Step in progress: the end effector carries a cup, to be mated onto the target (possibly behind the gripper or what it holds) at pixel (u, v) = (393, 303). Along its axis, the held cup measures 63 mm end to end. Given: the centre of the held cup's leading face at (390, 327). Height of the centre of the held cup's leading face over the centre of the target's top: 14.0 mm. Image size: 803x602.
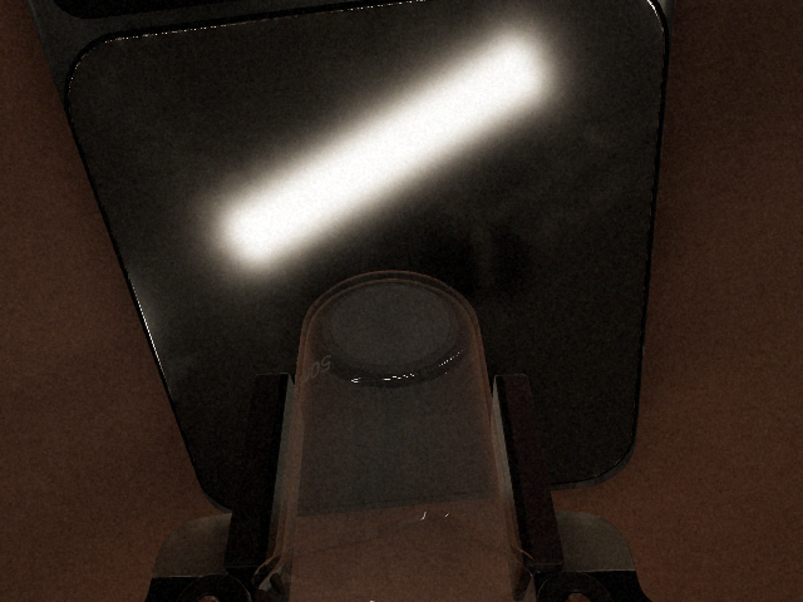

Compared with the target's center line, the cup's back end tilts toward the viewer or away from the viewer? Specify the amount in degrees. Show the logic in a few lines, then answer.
If it were straight, the cup would be seen about 29° from end-on
It's seen about 48° from end-on
Its back end leans 48 - 29 = 19° away from the viewer, so its leading end points toward the viewer
Answer: Away, 19°
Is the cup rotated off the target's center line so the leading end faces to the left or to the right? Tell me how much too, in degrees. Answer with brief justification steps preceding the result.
Leading end at (390, 327)
50 mm back along its center line: (395, 523)
If it were straight, that would be at (393, 469)
The difference has a component of 1.5 px to the right
At about 5.52 px/mm, that's 1.5 / 5.52 = 0.3 mm
Its back end leans asin(0.3 / 50) = 0° that way
Answer: 0°
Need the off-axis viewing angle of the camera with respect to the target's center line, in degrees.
27°
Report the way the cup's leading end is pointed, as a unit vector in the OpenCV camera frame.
[-0.03, -0.71, 0.70]
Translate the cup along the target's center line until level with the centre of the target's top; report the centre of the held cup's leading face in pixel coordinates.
(389, 301)
